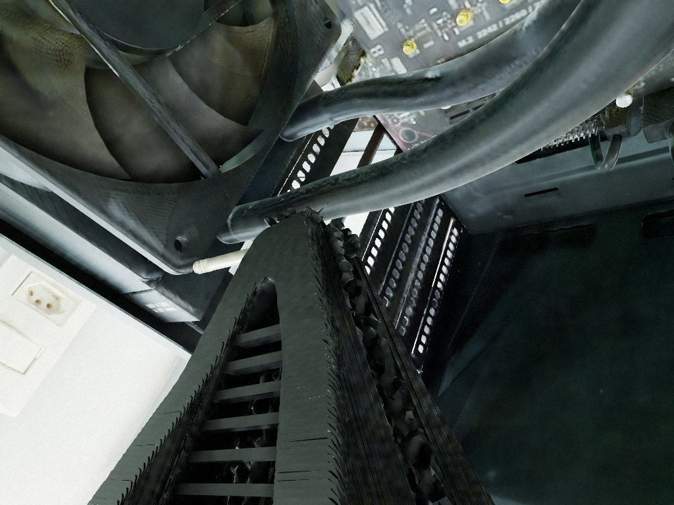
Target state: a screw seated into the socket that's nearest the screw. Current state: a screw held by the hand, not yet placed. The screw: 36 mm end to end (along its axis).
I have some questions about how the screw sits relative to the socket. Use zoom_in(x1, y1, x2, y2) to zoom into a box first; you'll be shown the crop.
zoom_in(150, 230, 260, 340)
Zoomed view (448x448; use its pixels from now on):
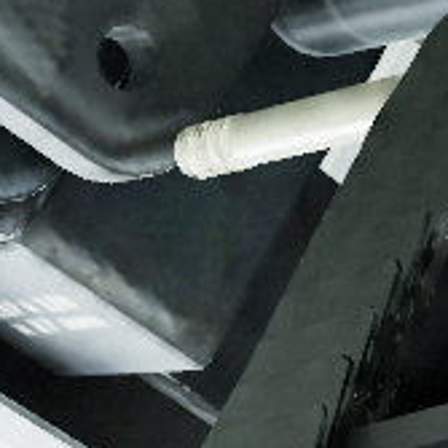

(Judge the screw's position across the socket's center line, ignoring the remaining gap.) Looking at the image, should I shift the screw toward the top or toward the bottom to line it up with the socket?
Shift it toward the top of the image.

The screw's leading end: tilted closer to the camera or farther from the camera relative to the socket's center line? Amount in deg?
closer, 1 degree

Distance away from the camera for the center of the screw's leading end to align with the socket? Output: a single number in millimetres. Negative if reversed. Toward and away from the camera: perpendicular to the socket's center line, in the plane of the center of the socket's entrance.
-1.7

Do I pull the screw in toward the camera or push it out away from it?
Pull it in toward the camera, 1.7 mm.

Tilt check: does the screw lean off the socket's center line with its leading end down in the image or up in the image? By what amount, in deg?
0 degrees

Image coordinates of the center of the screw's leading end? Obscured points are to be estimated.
[194, 153]

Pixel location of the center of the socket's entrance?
[129, 58]

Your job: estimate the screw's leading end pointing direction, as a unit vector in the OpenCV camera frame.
[-0.71, 0.15, 0.69]

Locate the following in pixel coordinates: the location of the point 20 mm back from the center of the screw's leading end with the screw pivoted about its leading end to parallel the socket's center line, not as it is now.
[365, 113]

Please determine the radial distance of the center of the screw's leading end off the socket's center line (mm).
7.2 mm

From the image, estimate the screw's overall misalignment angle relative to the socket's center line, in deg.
1 degree
